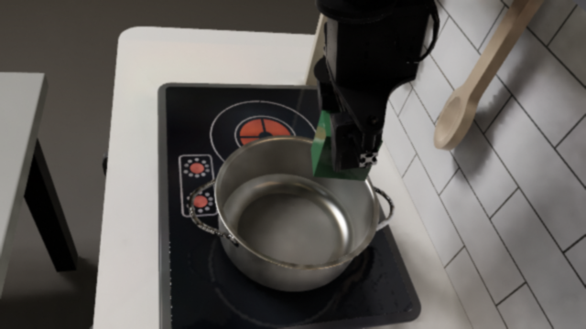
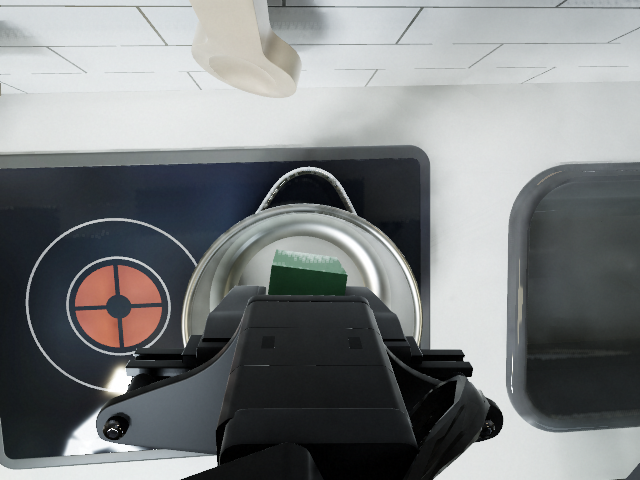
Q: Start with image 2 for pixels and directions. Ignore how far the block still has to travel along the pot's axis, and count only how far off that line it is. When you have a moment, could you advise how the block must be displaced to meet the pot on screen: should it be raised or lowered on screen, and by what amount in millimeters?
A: Lowered, 22 mm
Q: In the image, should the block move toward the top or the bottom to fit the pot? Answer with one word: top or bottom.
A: bottom
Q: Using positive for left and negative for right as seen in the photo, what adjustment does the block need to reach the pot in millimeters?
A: -3 mm
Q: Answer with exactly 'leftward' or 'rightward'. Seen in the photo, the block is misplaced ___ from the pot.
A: leftward
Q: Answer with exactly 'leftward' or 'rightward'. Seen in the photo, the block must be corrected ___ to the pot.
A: rightward
